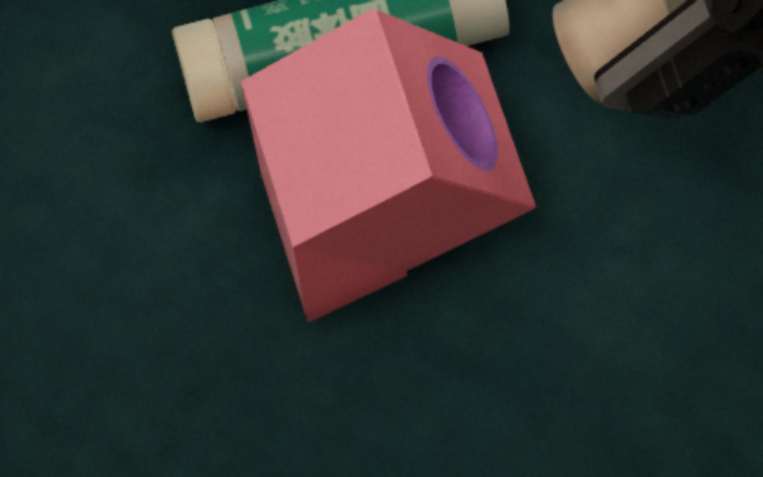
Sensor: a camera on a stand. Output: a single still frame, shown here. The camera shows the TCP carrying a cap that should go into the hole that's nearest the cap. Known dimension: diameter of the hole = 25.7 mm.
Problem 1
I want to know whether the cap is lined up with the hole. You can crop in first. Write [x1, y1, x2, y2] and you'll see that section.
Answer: [353, 0, 763, 410]
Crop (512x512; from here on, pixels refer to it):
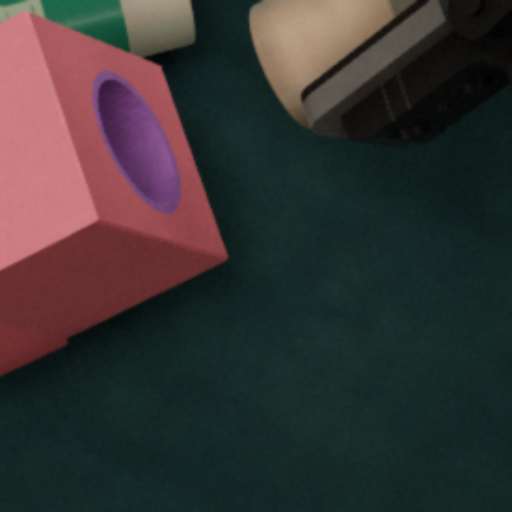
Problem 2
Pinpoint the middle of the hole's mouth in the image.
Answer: (137, 141)
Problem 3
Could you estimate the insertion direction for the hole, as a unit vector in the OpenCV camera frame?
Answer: [-0.81, 0.40, 0.42]
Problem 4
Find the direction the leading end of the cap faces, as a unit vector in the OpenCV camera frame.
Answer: [-0.83, 0.39, 0.40]
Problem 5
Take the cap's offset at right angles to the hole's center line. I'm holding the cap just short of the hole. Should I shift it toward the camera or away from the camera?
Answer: I should shift it toward the camera.
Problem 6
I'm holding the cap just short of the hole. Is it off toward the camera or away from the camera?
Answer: It's off away from the camera.
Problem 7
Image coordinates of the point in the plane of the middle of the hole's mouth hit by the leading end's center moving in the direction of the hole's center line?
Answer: (146, 138)
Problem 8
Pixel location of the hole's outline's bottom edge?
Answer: (169, 203)
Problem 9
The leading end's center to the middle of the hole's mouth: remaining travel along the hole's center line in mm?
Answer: 30.4 mm
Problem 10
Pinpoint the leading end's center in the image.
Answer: (283, 67)
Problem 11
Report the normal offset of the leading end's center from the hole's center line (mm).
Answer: 4.8
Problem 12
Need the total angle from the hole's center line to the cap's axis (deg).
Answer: 2.1
